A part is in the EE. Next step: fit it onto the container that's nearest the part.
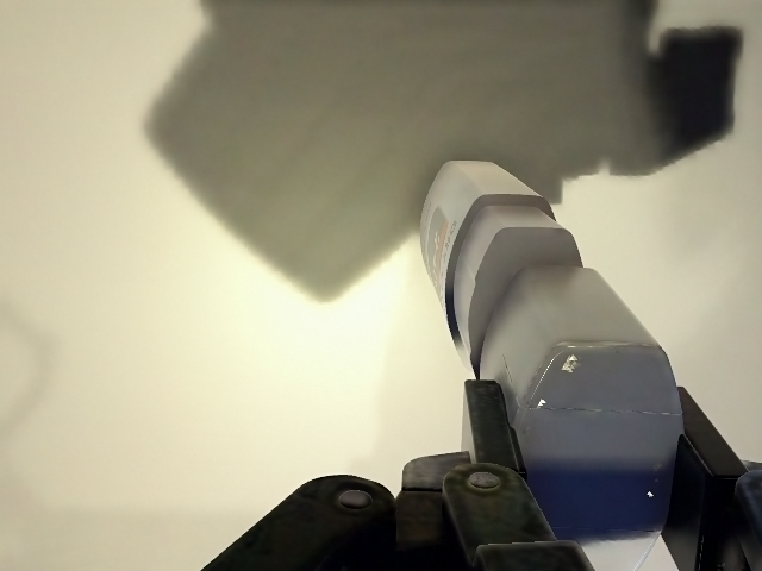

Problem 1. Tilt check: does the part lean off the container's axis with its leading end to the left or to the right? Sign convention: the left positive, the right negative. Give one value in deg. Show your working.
Leading end at (548, 366)
30 mm back along its center line: (576, 431)
If it were straight, that would be at (585, 423)
The difference has a component of 8.4 px to the left
At about 5.43 px/mm, that's 8.4 / 5.43 = 1.5 mm
Its rear end leans asin(1.5 / 30) = 3° that way, so its leading end points to the right
=> -3
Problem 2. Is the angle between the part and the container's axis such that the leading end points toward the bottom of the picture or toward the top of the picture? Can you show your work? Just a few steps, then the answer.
Leading end at (548, 366)
30 mm back along its center line: (576, 431)
If it were straight, that would be at (585, 423)
The difference has a component of 7.9 px toward the bottom of the picture
At about 5.07 px/mm, that's 7.9 / 5.07 = 1.6 mm
Its rear end leans asin(1.6 / 30) = 3° that way, so its leading end points toward the top of the picture
=> up
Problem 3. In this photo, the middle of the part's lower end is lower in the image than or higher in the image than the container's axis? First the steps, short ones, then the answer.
Leading end at (548, 366), container at (527, 319)
Gap along the axis ≈ 1.9 mm
Pushed straight on, it lands at (546, 363)
Its miss has a component of 44.9 px toward the bottom of the picture
Scale that way ≈ 4.41 px/mm
Offset = 44.9 / 4.41 = 10.2 mm
=> lower
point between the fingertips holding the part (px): (567, 430)
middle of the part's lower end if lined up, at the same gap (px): (528, 321)
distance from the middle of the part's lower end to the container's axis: 11.2 mm
